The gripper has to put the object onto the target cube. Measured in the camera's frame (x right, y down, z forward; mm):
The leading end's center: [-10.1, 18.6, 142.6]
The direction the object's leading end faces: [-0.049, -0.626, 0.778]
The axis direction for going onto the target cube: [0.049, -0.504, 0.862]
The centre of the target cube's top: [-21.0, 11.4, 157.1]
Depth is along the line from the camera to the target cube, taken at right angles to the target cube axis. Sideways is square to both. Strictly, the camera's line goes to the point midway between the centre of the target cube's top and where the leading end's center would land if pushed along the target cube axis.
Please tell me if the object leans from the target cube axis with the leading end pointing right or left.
Left
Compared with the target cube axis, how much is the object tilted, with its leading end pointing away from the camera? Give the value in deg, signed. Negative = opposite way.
-7
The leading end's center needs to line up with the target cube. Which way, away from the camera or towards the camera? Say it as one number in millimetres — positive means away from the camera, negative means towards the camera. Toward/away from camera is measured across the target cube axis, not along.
3.8
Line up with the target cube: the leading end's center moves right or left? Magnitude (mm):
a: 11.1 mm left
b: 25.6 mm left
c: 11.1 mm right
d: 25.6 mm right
a
